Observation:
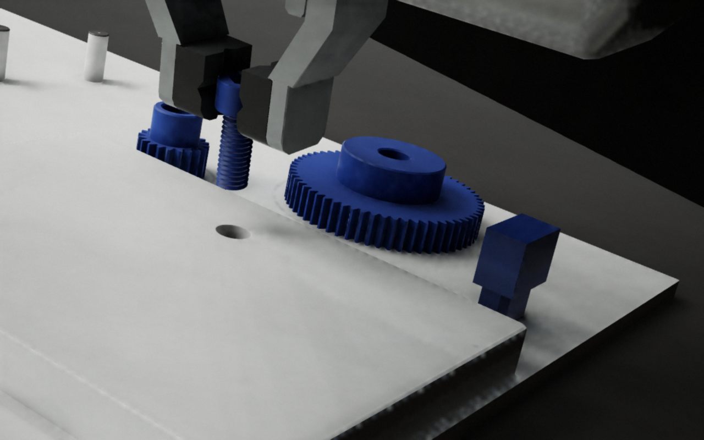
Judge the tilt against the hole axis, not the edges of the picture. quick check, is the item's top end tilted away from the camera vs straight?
no

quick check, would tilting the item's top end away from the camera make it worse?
no

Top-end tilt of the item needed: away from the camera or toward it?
The top end needs tilting 5.2° away from the camera.

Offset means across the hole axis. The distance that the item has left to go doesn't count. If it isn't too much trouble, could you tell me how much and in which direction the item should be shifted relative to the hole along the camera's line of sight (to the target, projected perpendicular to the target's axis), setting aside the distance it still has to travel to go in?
5 mm toward the camera

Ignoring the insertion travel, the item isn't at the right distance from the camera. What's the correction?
Bring it closer to the camera.

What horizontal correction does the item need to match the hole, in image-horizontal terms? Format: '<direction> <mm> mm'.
right 3 mm

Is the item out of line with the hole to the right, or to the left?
left

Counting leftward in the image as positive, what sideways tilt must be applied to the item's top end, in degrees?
-2.9°
